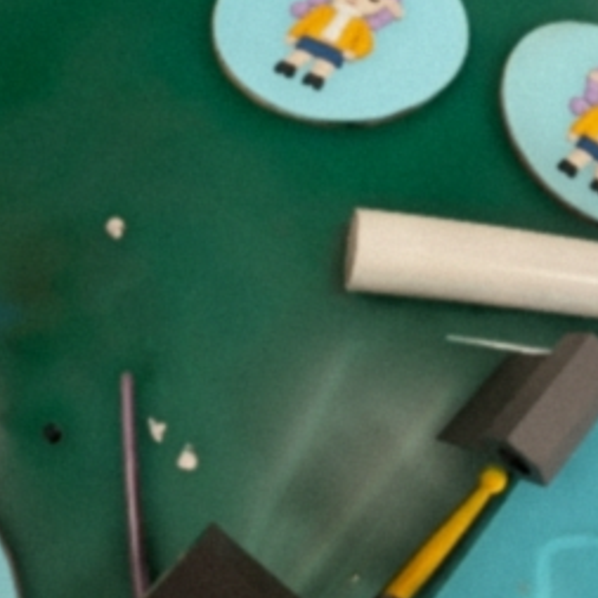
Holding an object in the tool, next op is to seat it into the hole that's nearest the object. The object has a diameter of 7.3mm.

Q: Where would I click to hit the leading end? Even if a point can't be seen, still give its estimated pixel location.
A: (500, 467)
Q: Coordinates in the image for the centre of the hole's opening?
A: (514, 461)
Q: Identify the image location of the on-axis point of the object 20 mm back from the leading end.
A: (451, 528)
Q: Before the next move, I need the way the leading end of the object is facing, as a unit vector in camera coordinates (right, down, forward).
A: [0.64, -0.72, 0.27]
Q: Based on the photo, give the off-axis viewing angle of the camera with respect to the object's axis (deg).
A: 75.9°
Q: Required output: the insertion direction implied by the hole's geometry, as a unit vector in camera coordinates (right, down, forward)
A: [0.65, -0.71, 0.28]
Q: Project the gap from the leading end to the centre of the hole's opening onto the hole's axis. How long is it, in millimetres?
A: 5 mm
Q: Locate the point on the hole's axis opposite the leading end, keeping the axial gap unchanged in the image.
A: (503, 475)
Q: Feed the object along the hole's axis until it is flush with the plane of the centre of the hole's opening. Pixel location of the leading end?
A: (512, 453)
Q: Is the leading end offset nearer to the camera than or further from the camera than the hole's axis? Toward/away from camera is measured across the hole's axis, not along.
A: Nearer
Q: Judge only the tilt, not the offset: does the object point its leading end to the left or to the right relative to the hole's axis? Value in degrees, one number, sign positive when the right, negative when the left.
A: -0.3
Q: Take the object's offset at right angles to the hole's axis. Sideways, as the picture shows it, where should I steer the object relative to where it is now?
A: Further right
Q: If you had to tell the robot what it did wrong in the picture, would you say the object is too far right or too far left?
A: I'd say it's too far left.
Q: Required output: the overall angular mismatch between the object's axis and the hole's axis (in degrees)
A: 1.1°
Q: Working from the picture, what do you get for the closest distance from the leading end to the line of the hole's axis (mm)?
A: 5 mm
